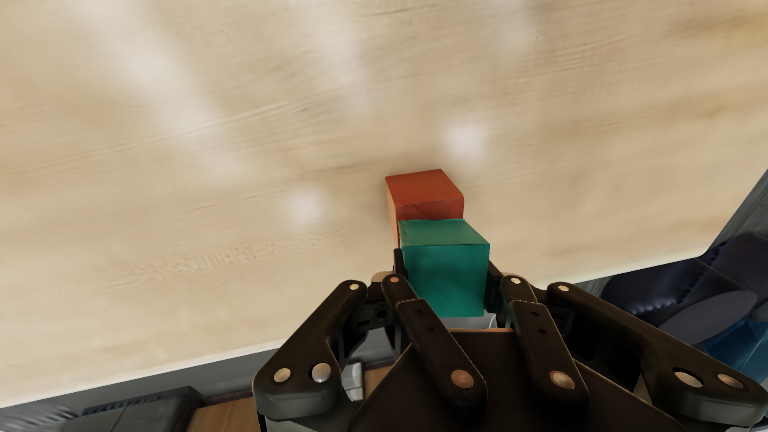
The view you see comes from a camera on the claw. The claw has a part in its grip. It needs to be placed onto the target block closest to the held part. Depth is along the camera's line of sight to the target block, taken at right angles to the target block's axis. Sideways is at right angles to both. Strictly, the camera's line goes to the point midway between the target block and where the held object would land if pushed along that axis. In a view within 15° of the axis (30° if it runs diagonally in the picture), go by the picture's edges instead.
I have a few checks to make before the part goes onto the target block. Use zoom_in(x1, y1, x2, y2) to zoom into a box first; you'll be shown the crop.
zoom_in(310, 140, 510, 340)
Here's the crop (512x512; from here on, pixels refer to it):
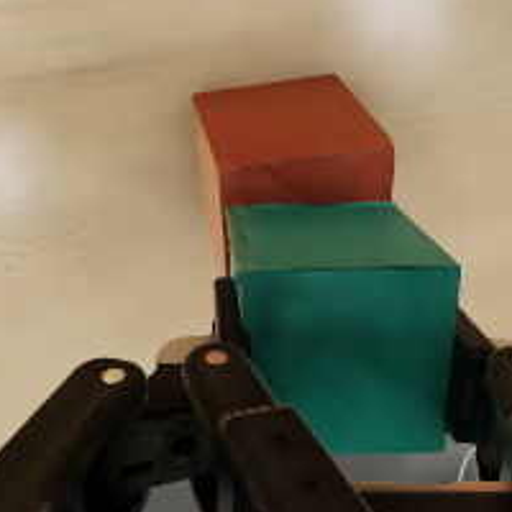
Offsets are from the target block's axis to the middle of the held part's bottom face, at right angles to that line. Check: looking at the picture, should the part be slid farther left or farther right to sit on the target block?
Farther right
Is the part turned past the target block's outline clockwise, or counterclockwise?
clockwise
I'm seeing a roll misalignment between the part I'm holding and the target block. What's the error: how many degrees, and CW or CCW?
5° CW
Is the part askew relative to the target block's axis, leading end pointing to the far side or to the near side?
Far side
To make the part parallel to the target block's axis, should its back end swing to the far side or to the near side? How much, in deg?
Far side, 19°
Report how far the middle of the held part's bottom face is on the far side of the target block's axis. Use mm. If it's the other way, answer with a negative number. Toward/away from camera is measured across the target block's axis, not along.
4.6
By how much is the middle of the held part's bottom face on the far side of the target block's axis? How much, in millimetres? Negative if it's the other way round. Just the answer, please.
4.6
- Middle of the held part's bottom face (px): (309, 280)
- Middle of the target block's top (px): (307, 230)
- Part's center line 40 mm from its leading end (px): (341, 352)
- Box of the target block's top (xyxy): [216, 142, 398, 308]
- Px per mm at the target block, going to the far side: 2.7
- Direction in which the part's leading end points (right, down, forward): [0.01, -0.26, 0.96]
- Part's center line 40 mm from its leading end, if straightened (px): (360, 395)
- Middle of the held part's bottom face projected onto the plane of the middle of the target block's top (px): (295, 249)
